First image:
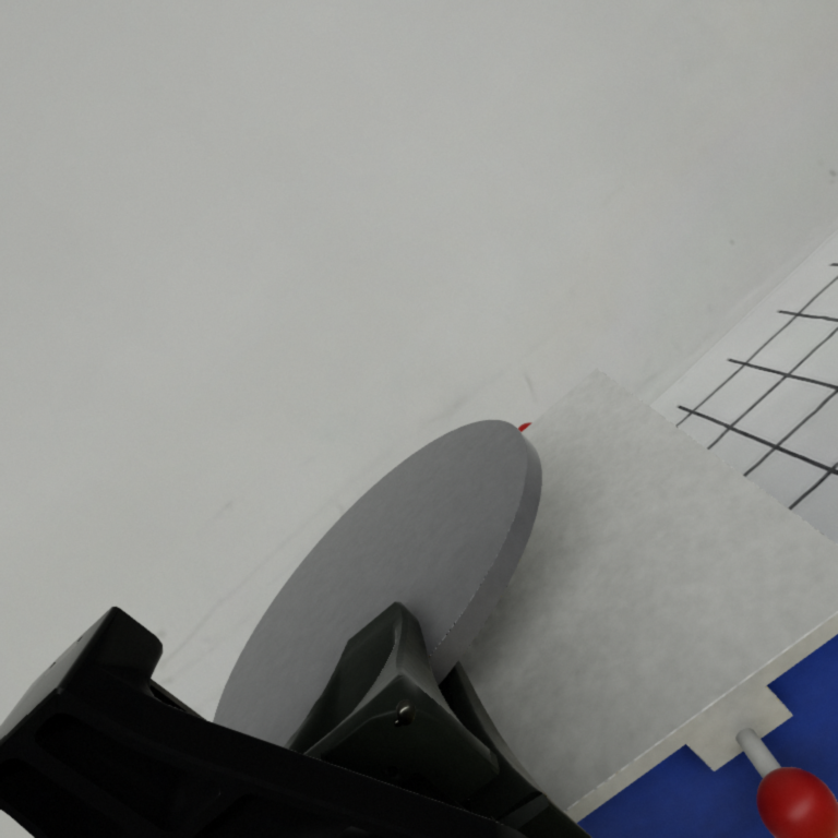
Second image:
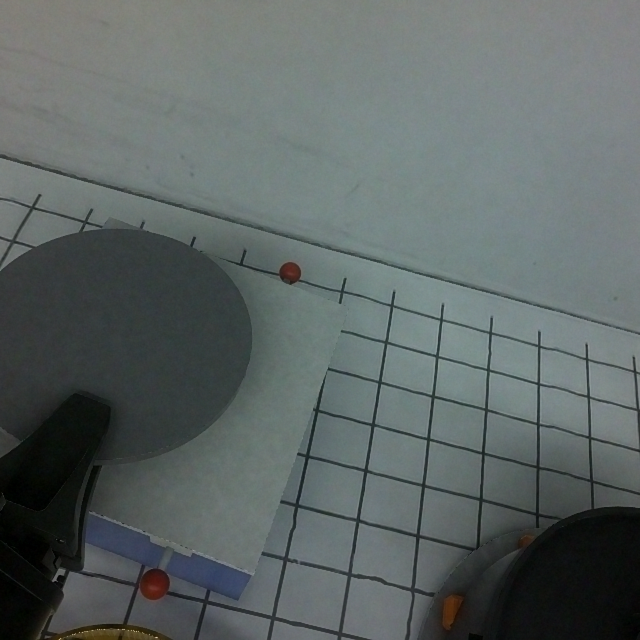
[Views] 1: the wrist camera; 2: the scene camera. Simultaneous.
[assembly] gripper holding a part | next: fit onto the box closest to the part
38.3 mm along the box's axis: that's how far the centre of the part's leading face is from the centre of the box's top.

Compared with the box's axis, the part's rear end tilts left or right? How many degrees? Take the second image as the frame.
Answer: 0°
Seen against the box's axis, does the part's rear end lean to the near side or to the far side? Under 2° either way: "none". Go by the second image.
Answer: Far side
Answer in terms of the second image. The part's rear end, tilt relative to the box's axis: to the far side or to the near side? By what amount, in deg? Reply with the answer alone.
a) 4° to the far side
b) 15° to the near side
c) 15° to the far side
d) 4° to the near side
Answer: a
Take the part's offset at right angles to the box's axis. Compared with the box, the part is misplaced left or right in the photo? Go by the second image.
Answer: Left
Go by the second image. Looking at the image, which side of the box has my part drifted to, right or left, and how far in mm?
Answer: Left, 30.8 mm
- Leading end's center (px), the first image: x=375, y=588
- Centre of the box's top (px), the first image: x=501, y=586
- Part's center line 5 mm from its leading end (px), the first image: x=365, y=580
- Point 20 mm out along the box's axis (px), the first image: x=467, y=553
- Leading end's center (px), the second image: x=115, y=337
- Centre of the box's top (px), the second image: x=172, y=372
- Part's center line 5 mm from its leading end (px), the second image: x=114, y=332
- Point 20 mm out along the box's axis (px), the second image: x=172, y=357
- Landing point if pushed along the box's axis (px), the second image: x=119, y=368
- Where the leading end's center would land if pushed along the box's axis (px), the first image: x=446, y=650
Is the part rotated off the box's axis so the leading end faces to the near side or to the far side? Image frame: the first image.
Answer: Near side
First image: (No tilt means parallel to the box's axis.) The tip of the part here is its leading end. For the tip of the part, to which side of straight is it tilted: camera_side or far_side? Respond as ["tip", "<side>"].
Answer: ["tip", "camera_side"]
